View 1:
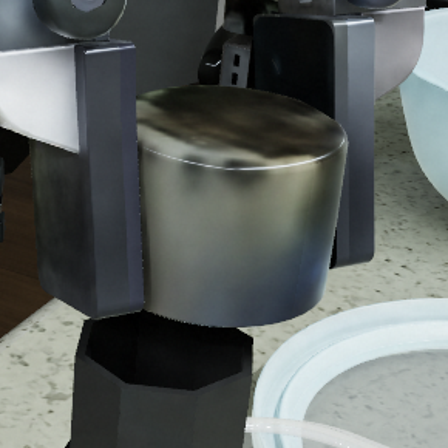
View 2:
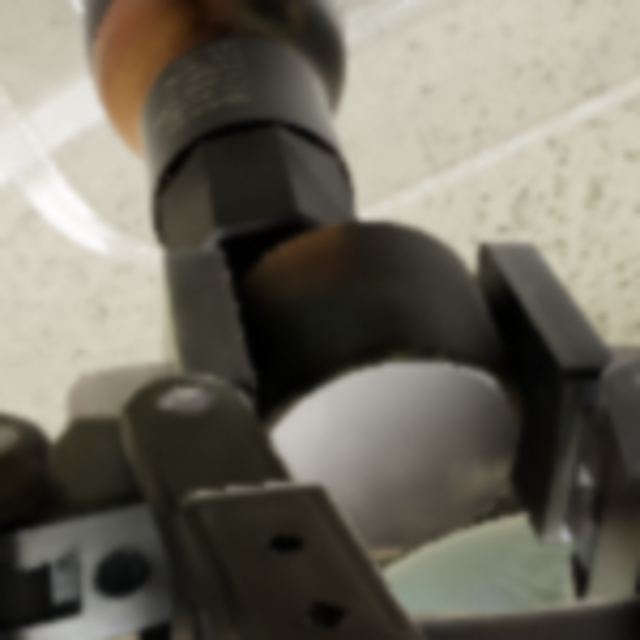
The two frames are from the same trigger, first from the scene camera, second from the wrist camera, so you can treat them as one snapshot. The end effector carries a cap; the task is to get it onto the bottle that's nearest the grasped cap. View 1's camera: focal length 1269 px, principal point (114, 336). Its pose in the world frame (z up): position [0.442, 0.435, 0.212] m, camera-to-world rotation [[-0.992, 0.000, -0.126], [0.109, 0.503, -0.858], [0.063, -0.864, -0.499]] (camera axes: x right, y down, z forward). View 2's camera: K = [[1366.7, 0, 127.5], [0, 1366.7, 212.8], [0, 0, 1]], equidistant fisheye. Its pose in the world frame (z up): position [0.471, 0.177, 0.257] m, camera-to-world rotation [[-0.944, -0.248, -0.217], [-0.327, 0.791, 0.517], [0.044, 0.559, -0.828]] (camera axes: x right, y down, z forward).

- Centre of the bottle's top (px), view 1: (166, 346)
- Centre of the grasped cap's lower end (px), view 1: (213, 276)
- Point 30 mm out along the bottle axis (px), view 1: (183, 161)
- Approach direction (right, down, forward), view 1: [-0.06, 0.86, 0.50]
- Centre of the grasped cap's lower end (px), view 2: (351, 328)
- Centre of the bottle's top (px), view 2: (274, 300)
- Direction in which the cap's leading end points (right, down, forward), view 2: [-0.04, -0.56, 0.83]
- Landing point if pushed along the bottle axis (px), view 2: (339, 283)
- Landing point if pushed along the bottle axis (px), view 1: (207, 329)
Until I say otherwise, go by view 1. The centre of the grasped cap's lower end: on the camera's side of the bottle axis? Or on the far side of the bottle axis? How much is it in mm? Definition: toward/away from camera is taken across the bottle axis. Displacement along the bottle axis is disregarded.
7 mm to the far side
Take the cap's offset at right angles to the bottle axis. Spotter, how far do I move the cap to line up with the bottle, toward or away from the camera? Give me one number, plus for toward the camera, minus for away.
+7 mm
